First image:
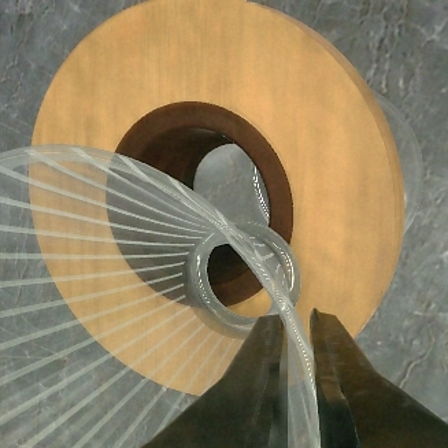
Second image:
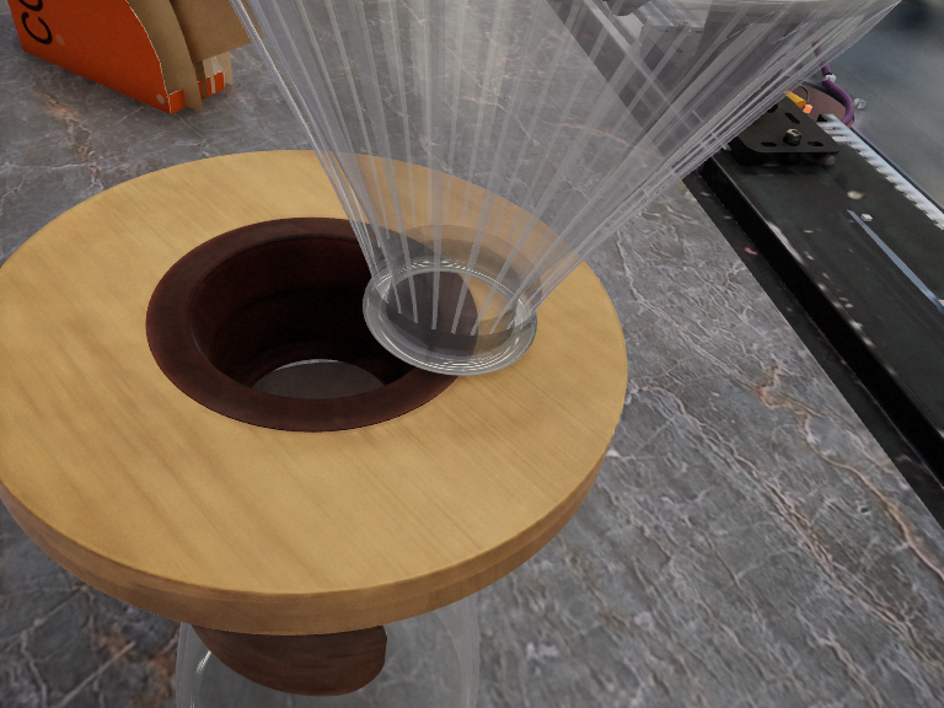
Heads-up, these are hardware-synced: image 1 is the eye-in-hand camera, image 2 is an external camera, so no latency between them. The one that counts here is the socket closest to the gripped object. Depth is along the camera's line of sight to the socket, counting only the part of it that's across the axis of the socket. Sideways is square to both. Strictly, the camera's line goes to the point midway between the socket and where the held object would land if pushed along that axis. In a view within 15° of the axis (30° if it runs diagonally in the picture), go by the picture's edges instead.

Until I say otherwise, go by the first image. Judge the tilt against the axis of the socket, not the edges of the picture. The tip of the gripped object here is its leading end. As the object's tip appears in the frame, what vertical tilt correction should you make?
Tip tilted down
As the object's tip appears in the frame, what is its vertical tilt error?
Tip tilted up
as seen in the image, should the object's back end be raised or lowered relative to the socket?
it should be raised.
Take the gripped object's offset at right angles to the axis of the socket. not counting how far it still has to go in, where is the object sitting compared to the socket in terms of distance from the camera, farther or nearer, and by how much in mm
nearer, 6.7 mm
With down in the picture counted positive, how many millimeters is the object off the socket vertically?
24.3 mm
